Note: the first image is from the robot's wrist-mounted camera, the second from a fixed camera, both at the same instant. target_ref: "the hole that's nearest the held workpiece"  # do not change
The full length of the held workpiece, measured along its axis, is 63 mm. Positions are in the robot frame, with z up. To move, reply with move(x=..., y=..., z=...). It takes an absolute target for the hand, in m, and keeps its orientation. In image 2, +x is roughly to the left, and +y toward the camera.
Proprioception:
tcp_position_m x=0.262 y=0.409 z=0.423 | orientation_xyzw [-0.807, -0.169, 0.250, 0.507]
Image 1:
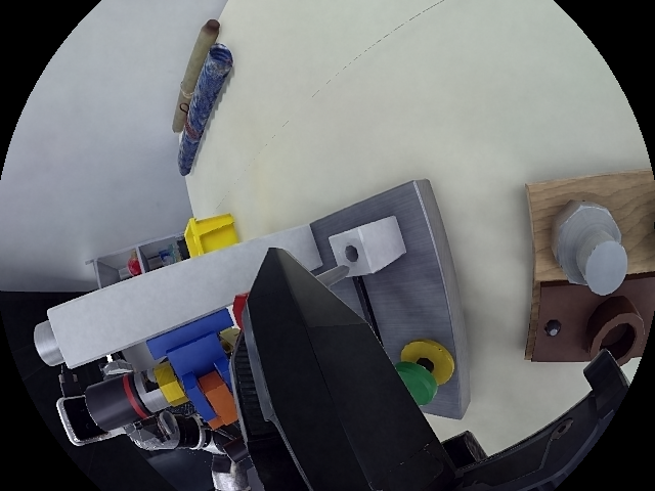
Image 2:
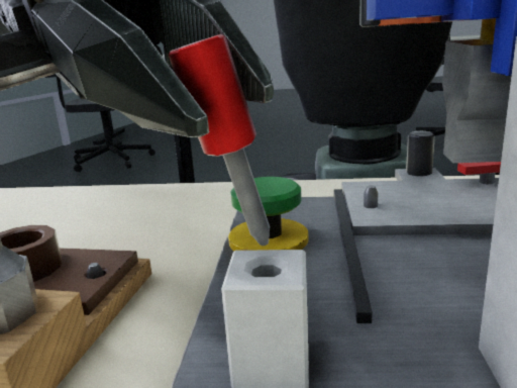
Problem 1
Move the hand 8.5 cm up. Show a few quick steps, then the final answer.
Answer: Now at x=0.262 y=0.409 z=0.423
Move by x=0.000 y=0.000 z=0.085
x: 0.262 + 0.000 = 0.262
y: 0.409 + 0.000 = 0.409
z: 0.423 + 0.085 = 0.508
Answer: move(x=0.262, y=0.409, z=0.508)

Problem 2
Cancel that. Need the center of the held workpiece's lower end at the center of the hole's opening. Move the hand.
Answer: move(x=0.262, y=0.415, z=0.418)

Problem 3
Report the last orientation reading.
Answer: [-0.807, -0.169, 0.250, 0.507]
